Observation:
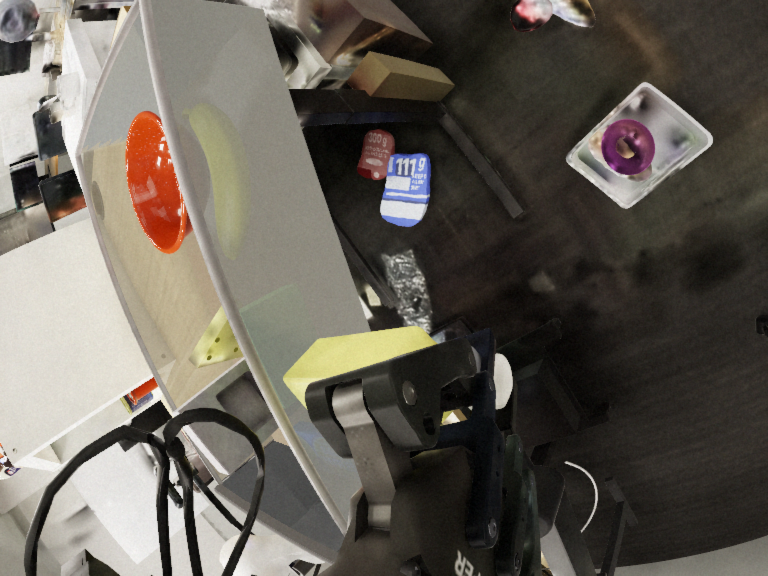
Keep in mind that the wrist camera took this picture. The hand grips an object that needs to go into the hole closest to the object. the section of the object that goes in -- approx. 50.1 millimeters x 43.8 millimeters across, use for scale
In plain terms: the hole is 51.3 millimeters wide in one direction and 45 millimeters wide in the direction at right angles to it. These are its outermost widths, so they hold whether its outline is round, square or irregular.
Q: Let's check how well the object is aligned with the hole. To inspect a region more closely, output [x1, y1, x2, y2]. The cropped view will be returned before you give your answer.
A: [130, 120, 520, 510]
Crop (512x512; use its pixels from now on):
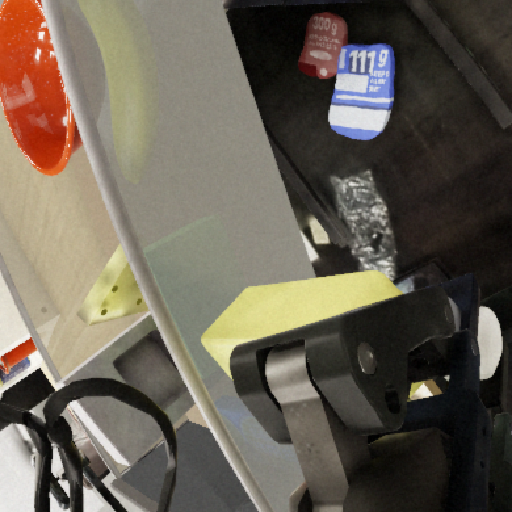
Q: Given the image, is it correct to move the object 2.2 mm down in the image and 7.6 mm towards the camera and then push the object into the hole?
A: Not yet. Swing the object's back end 10 degrees up in the image and 2 degrees towards the camera, pivoting on its leading end. Roll it 7 degrees clockwise, as seen from its back end. Then make that move, and slide it straight in.
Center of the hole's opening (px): (155, 372)
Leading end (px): (250, 345)
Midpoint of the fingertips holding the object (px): (466, 318)
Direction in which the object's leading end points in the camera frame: [-0.74, 0.18, 0.65]
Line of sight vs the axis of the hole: 23 degrees
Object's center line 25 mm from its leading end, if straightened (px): (277, 337)
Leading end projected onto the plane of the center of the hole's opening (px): (163, 367)
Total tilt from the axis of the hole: 10 degrees
